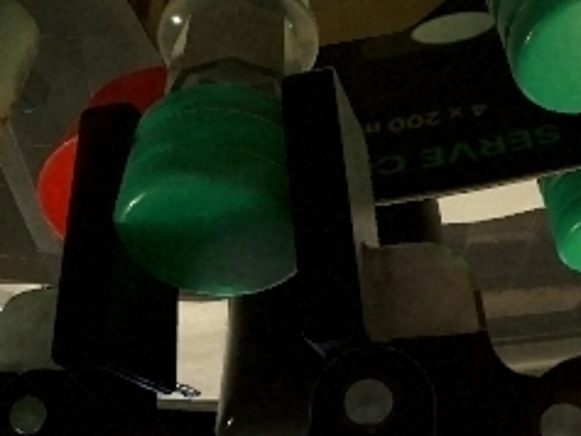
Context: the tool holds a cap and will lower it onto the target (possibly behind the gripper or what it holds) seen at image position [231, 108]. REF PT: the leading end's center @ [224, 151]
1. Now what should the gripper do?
Tilt the cap's tail end 4 degrees away from the camera, pivoting on its leading end. Then guide it straight on.

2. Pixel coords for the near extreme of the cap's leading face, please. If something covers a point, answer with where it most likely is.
[231, 82]

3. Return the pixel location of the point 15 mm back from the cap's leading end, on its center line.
[213, 234]

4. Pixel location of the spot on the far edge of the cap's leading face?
[219, 210]

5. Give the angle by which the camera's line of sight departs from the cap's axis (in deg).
45 degrees

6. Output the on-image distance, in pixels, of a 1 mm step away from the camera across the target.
4.7

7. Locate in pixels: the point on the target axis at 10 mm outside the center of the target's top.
[227, 159]

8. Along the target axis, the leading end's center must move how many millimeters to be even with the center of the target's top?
8.5 mm

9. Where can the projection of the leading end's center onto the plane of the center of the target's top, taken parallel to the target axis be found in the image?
[229, 109]

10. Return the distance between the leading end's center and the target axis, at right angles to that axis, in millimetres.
0.5 mm
